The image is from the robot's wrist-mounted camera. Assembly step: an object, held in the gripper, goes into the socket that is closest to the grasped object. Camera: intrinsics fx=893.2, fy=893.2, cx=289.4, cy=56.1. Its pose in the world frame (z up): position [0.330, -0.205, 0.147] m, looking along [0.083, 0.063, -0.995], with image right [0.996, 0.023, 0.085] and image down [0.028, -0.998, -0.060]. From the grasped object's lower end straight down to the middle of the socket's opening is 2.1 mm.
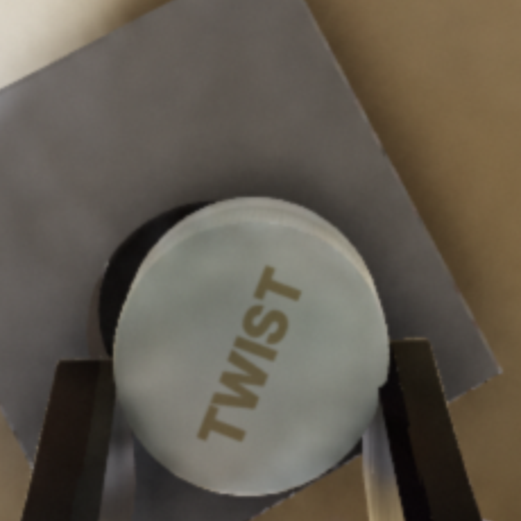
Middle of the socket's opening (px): (214, 325)
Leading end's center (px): (252, 318)
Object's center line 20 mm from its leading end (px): (249, 356)
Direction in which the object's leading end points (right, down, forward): [-0.03, 0.09, 1.00]
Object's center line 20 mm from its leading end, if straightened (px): (260, 361)
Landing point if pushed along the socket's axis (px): (252, 314)

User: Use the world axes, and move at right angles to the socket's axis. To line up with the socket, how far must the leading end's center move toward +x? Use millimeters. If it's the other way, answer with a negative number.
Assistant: -4.9

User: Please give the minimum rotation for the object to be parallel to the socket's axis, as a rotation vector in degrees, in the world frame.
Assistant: [1, 3, 0]

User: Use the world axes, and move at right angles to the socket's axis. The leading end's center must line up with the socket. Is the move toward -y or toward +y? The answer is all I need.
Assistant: -y

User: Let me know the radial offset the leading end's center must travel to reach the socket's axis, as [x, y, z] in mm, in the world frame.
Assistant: [-4.9, -1.4, 0.0]

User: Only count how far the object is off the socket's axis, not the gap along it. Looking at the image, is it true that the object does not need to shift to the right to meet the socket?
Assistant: Yes

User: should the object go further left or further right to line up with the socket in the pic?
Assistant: further left

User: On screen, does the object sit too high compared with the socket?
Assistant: Yes

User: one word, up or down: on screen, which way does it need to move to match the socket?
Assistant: down

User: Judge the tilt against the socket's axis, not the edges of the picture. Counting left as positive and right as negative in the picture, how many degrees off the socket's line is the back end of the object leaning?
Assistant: 3°

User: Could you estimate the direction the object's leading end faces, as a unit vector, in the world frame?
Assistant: [0.06, -0.02, -1.00]

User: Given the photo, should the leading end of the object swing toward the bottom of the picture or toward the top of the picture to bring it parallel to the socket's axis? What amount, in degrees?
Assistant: Up, 1°
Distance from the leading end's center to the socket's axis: 5.1 mm
